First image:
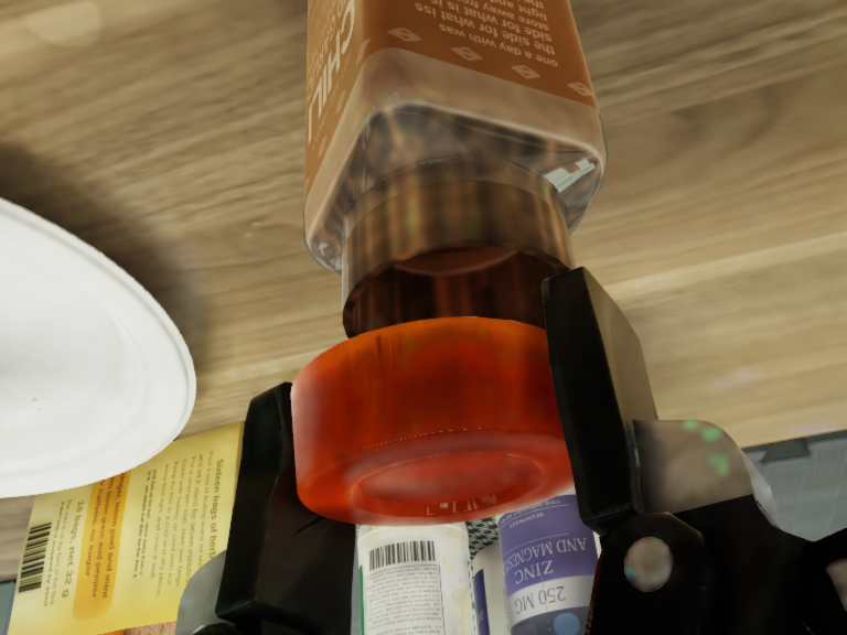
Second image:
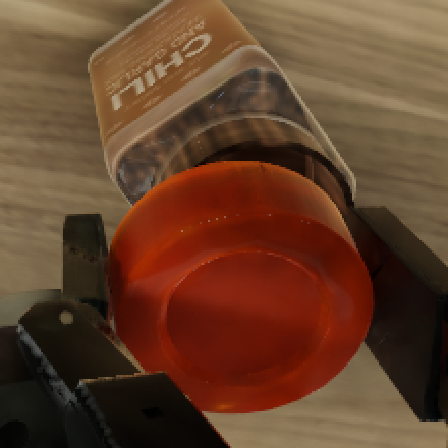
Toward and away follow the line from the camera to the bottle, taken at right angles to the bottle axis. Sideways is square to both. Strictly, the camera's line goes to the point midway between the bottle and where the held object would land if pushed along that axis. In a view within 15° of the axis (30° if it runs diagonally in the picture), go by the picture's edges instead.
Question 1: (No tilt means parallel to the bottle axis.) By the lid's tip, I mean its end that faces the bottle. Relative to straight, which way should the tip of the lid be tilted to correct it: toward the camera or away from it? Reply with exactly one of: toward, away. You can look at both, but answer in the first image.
away
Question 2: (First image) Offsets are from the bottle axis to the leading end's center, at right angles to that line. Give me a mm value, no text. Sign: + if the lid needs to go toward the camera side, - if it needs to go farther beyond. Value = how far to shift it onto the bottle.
6.2
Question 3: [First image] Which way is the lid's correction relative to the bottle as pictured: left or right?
Right
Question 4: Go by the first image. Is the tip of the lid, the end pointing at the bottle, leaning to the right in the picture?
No
